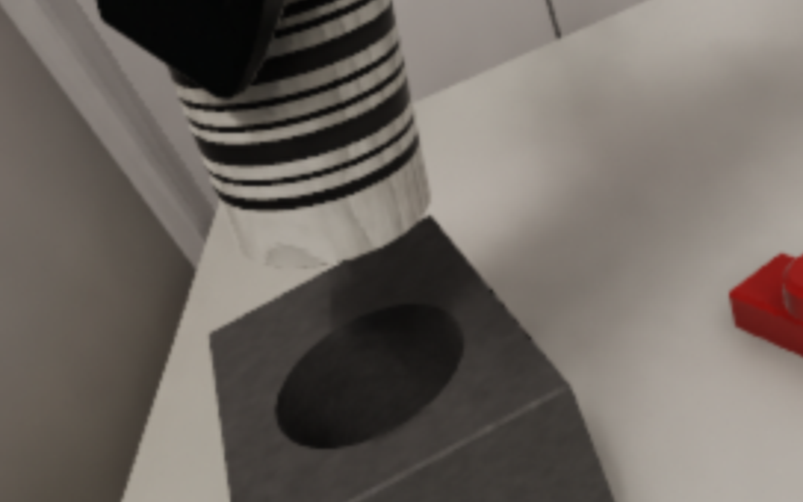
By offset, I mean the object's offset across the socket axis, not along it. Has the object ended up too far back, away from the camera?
Yes
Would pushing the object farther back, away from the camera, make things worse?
Yes
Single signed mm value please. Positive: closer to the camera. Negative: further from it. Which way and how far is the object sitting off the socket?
-5.1
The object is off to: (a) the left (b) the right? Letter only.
b
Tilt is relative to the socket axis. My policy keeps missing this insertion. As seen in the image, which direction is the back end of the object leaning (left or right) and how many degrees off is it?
Right, 11 degrees
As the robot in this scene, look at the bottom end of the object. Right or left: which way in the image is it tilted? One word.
left
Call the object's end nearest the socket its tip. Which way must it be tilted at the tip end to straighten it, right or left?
right
